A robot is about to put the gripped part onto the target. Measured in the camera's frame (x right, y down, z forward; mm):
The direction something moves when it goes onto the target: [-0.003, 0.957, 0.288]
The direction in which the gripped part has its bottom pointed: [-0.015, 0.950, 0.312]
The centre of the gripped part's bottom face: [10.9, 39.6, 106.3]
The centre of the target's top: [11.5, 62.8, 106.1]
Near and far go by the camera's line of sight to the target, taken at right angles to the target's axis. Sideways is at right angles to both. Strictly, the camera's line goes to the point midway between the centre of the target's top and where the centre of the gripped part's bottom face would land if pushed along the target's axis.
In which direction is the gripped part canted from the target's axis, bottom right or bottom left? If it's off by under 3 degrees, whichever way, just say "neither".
neither
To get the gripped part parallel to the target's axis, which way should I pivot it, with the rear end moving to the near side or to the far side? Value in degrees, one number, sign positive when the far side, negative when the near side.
1.3
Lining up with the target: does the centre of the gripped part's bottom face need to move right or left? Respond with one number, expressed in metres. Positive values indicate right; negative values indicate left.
0.002
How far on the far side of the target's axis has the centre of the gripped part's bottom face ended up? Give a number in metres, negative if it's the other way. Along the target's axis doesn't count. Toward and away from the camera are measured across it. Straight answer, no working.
0.007
